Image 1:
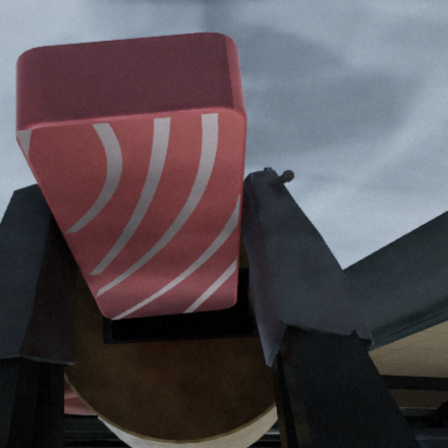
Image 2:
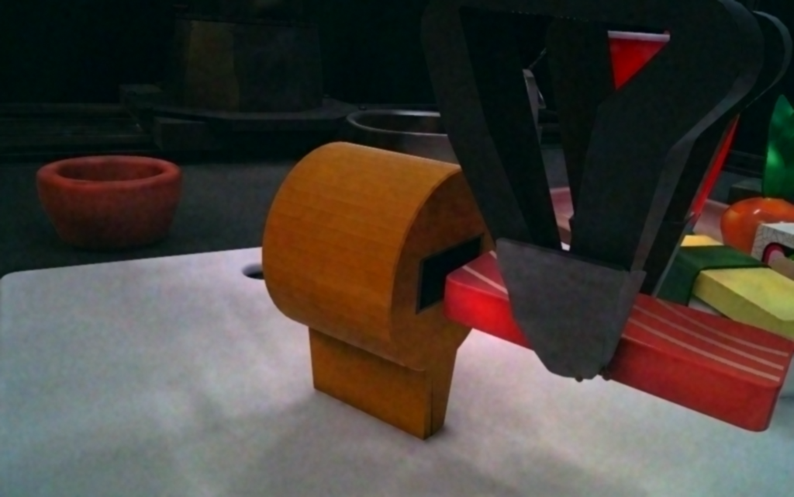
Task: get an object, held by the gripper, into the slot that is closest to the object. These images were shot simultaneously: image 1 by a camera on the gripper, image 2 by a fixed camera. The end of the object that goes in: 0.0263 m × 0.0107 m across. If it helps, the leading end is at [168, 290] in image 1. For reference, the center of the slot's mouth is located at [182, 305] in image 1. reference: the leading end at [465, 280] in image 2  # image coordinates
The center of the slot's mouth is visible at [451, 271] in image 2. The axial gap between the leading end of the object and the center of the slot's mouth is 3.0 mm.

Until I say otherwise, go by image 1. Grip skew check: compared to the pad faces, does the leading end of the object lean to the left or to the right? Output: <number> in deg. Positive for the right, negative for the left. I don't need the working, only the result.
1

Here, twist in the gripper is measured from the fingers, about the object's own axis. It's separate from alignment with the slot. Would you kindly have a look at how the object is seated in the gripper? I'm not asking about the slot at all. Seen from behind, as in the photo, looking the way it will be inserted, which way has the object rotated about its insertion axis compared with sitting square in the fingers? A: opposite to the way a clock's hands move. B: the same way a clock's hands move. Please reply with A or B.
A

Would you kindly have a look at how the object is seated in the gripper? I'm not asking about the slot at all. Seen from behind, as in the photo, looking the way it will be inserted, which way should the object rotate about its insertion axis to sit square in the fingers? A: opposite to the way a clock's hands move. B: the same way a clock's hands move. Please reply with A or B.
B

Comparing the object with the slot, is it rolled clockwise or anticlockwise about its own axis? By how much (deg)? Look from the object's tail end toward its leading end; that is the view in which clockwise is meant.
3 deg anticlockwise

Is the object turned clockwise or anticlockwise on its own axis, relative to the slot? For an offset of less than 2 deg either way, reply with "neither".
anticlockwise

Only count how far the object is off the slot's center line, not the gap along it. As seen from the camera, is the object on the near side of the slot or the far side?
far

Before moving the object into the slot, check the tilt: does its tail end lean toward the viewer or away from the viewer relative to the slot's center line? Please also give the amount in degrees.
1 deg away

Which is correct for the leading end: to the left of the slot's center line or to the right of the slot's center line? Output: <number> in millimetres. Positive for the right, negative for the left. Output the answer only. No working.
-2.0

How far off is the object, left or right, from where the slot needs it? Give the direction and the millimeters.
2.0 mm left

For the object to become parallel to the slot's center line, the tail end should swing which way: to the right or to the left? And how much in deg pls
0 deg
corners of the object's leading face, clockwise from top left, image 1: [106, 270], [227, 259], [232, 309], [108, 321]
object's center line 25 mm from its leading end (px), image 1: [159, 243]
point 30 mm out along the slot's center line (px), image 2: [559, 304]
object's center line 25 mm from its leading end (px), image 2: [553, 309]
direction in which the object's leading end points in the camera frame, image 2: [-0.81, -0.26, 0.53]
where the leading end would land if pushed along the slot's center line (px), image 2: [455, 277]
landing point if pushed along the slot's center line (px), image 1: [169, 294]

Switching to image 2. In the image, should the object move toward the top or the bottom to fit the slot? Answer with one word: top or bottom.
top

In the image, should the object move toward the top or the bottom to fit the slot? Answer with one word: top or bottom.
top
